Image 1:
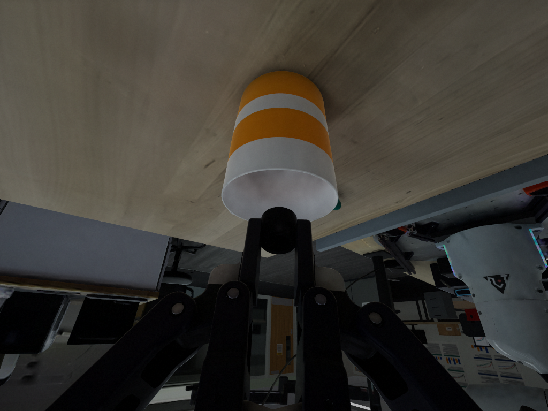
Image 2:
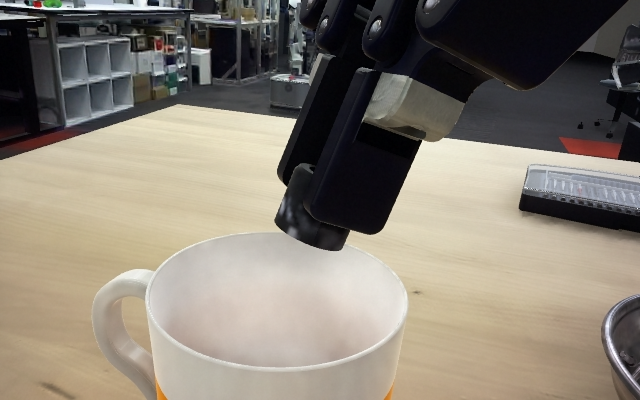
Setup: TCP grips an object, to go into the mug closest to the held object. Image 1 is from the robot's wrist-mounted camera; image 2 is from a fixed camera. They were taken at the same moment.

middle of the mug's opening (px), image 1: (279, 202)
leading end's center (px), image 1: (279, 220)
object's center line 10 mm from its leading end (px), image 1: (278, 233)
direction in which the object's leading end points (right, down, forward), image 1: [0.04, -0.67, 0.74]
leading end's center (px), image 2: (308, 233)
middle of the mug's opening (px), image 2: (280, 285)
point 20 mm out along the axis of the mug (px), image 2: (283, 220)
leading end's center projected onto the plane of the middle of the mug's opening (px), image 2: (305, 281)
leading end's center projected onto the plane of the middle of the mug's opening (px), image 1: (279, 196)

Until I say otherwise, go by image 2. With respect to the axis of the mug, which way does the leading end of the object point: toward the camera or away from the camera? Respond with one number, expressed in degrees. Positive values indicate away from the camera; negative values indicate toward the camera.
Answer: -8

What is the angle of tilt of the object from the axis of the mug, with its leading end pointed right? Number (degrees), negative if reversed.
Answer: -19

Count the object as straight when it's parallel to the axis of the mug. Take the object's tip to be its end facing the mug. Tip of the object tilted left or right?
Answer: Left

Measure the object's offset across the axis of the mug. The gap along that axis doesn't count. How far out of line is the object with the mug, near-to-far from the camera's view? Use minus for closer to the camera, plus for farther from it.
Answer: +3 mm

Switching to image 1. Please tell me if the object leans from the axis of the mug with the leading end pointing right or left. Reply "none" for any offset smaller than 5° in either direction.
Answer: none
